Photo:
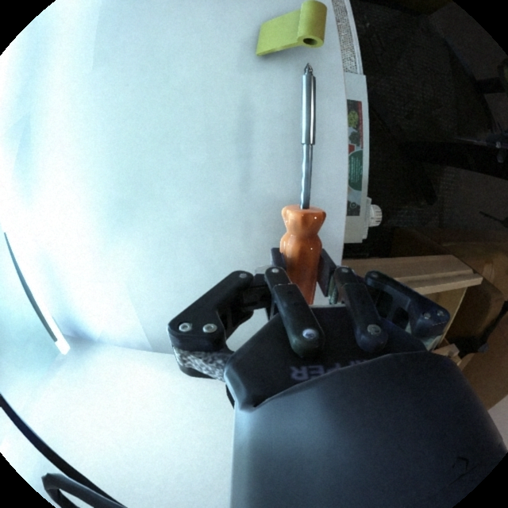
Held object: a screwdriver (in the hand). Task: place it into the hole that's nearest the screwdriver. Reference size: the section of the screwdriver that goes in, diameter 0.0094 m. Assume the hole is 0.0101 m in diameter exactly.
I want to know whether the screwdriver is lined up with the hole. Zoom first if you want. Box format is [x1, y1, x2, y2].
[250, 10, 350, 110]
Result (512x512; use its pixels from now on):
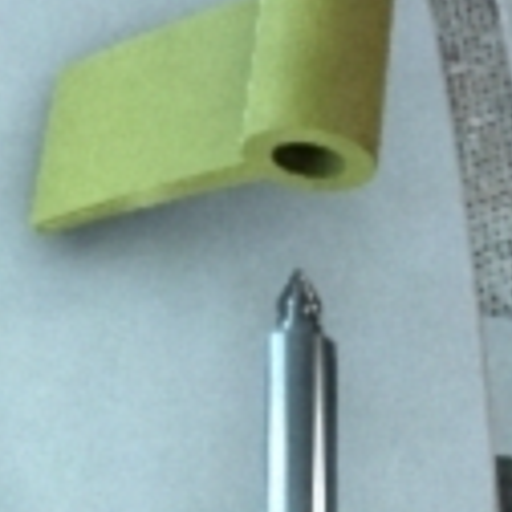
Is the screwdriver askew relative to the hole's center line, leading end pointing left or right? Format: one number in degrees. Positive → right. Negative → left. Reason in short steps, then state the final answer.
Leading end at [297, 269]
30 mm back along its center line: [300, 471]
If it were straight, that would be at [269, 467]
The difference has a component of 31.4 px right
At about 8.04 px/mm, that's 31.4 / 8.04 = 3.9 mm
Its rear end leans asin(3.9 / 30) = 7° that way, so its leading end points left
So: -7
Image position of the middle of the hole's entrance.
[308, 160]
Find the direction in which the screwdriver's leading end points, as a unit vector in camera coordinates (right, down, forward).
[0.01, -0.91, -0.41]
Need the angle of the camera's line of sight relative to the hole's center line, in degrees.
58
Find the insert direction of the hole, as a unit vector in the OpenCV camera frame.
[0.14, -0.90, -0.42]
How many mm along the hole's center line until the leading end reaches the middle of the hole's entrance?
19.1 mm
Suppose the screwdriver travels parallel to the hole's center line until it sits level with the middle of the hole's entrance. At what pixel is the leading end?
[312, 158]
